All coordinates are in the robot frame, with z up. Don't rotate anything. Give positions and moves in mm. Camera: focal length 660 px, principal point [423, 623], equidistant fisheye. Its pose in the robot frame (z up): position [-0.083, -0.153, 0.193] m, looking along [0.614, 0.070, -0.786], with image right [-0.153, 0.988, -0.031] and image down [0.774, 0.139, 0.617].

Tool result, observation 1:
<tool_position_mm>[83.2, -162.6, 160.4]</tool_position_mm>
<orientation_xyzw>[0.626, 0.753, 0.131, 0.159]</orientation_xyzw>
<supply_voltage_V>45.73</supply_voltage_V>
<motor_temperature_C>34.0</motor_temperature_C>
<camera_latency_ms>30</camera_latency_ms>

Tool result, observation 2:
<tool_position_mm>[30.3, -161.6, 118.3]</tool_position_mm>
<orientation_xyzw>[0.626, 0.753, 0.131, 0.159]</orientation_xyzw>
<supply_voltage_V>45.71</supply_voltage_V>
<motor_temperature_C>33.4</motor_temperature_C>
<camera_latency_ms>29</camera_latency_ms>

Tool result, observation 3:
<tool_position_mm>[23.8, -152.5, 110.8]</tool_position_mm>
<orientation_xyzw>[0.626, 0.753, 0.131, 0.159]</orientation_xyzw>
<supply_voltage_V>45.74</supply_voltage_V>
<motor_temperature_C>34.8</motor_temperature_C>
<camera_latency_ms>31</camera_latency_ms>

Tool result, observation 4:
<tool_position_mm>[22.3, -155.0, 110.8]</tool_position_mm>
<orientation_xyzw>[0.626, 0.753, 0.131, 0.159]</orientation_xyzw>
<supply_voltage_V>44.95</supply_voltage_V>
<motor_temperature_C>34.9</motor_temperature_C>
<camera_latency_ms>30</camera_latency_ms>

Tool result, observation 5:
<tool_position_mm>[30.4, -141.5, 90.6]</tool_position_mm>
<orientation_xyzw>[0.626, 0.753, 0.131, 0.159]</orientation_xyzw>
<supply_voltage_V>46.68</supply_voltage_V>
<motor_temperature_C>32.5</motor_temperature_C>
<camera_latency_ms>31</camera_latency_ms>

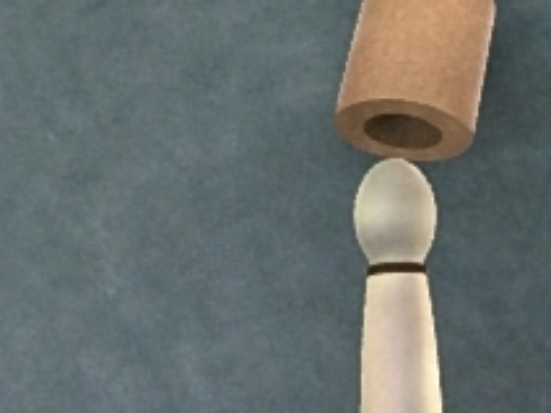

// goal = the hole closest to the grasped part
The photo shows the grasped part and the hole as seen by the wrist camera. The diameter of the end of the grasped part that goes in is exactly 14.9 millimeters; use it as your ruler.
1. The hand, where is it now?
[30.4, -141.5, 90.6]
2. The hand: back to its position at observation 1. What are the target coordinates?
[83.2, -162.6, 160.4]
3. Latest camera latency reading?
31 ms
